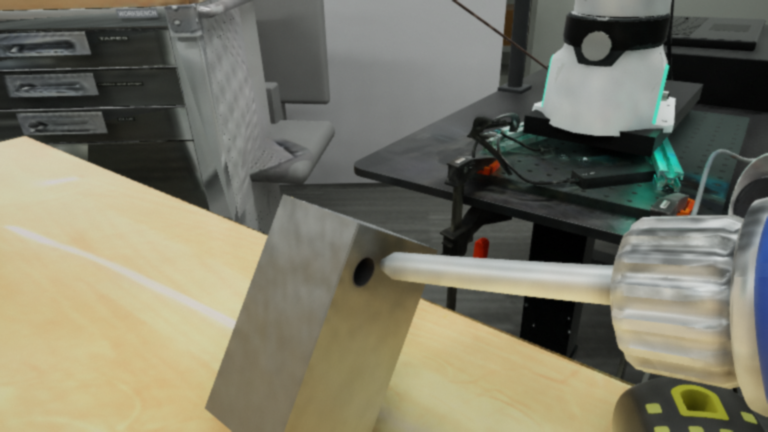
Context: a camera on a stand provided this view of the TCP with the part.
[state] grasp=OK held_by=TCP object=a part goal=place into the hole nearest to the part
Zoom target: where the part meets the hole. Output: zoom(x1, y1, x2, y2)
zoom(340, 210, 500, 370)
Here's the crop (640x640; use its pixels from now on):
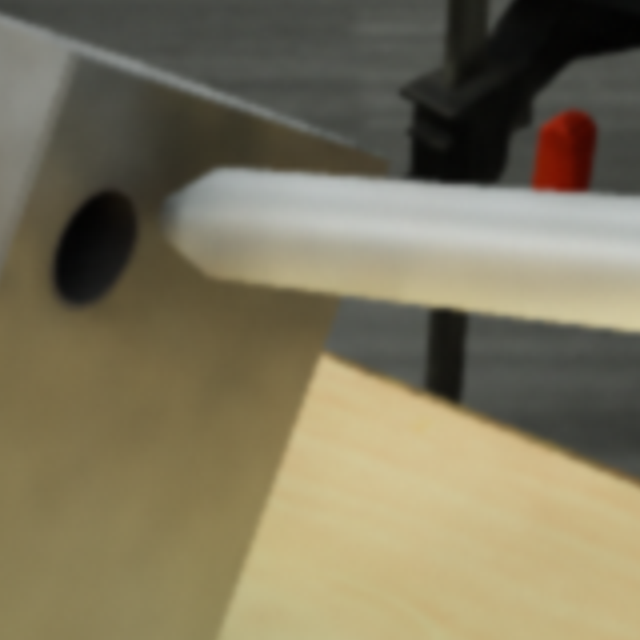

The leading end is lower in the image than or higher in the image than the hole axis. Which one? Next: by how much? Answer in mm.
Higher, 3.5 mm

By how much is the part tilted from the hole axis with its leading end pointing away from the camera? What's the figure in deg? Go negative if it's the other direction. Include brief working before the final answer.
If it were straight, the part would be seen about 58° from end-on
It's seen about 42° from end-on
Its rear end leans 58 - 42 = 16° toward the camera, so its leading end points away from the camera
=> 16

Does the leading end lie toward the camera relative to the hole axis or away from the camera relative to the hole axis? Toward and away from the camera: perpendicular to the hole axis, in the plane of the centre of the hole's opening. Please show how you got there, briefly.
Leading end at (177,218), hole at (96,247)
Gap along the axis ≈ 3.2 mm
Pushed straight in, it lands at (136,201)
Its miss has a component of 18.6 px away from the camera
Scale that way ≈ 9.28 px/mm
Offset = 18.6 / 9.28 = 2.0 mm
=> Away

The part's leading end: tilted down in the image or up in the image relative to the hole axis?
Down

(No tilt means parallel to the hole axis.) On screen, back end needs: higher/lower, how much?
Lower, 11°
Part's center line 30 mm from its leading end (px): (590,259)
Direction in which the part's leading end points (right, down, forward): [-0.67, 0.01, 0.74]
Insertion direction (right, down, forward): [-0.78, -0.28, 0.56]
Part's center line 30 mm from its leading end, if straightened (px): (632,412)
